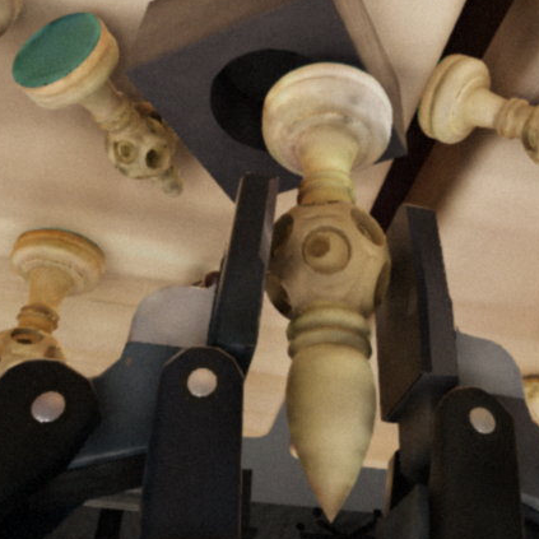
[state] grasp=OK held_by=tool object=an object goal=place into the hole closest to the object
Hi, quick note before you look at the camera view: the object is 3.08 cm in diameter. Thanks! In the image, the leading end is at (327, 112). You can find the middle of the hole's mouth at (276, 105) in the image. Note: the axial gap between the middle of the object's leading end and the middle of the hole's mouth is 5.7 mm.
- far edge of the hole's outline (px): (275, 153)
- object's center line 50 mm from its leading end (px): (325, 287)
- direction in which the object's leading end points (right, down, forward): [0.02, -0.75, 0.66]
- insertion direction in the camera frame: [0.02, -0.74, 0.67]
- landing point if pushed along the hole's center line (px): (327, 97)

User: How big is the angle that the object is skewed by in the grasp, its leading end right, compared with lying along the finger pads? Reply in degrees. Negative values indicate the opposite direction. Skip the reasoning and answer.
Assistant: -1

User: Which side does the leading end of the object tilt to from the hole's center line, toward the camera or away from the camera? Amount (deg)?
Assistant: 0°
